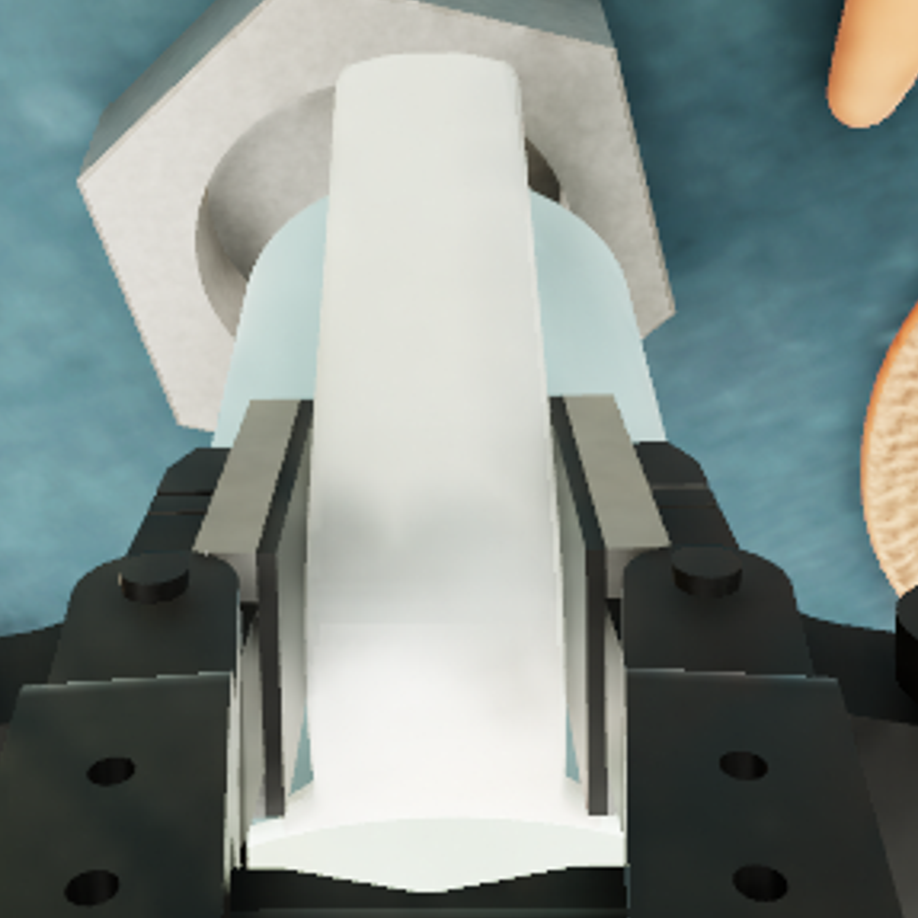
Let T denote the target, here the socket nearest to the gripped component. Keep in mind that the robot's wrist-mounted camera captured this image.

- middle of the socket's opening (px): (383, 250)
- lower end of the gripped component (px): (436, 306)
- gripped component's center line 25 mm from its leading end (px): (437, 424)
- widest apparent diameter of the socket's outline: 378 px
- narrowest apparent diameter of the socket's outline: 320 px
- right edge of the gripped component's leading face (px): (625, 304)
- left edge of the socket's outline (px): (194, 255)
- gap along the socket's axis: 18.1 mm
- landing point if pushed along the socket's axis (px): (433, 248)
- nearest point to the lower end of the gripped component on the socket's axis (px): (383, 308)
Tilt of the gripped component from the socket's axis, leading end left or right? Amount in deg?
1.4 degrees right
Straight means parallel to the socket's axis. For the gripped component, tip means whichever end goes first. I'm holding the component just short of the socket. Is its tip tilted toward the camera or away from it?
Toward the camera.
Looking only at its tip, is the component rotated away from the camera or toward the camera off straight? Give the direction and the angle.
Toward the camera, 11.8°
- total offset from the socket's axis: 8.9 mm
